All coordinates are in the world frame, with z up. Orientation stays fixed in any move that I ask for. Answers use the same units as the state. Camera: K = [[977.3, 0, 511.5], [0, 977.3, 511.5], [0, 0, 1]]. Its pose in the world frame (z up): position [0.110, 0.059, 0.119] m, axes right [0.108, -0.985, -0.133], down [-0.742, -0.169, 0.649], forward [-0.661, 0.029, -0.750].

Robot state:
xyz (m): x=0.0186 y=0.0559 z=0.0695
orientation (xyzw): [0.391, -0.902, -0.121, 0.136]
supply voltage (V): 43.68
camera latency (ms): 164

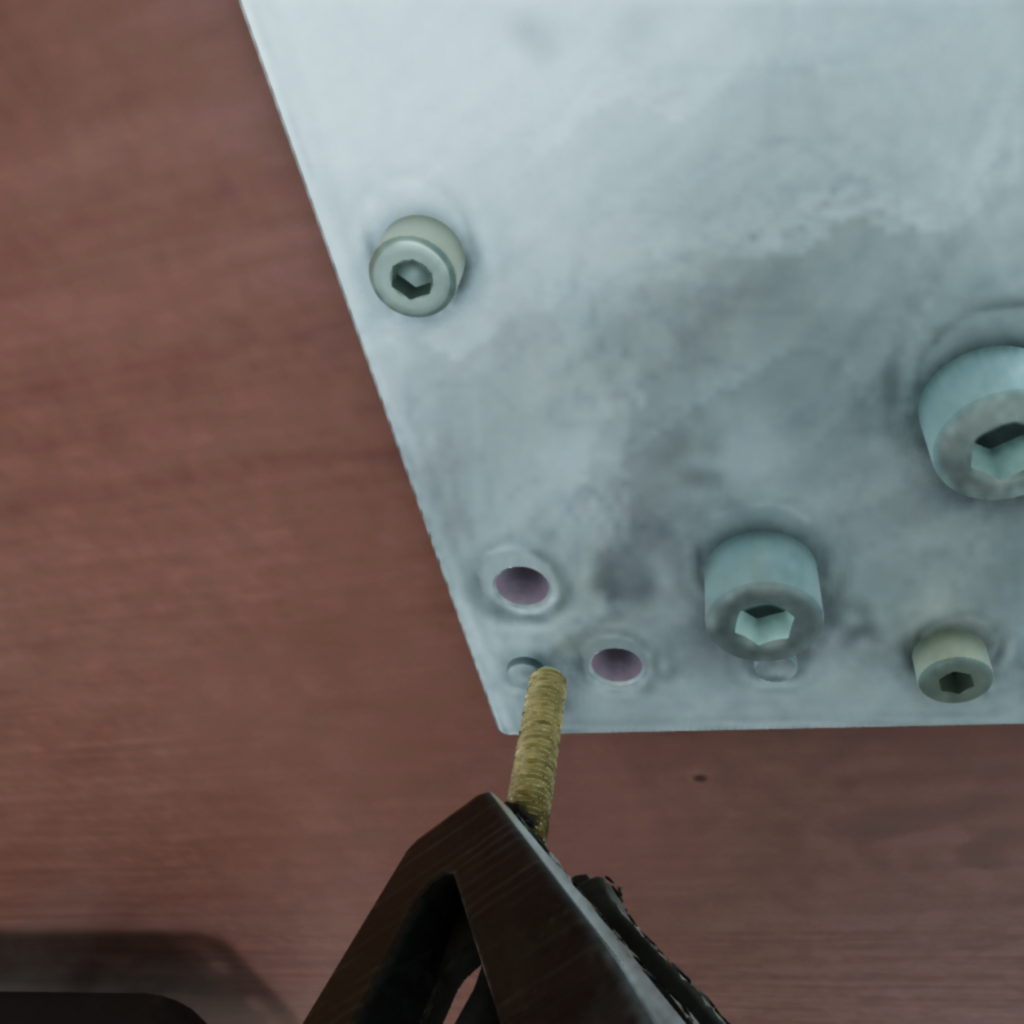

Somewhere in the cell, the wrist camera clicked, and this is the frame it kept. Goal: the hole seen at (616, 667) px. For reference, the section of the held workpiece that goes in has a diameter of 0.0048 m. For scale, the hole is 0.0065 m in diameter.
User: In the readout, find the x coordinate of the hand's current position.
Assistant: 0.0186 m
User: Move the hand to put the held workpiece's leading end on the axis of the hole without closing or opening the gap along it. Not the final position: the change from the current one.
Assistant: x=0.0001 y=-0.0085 z=0.0000
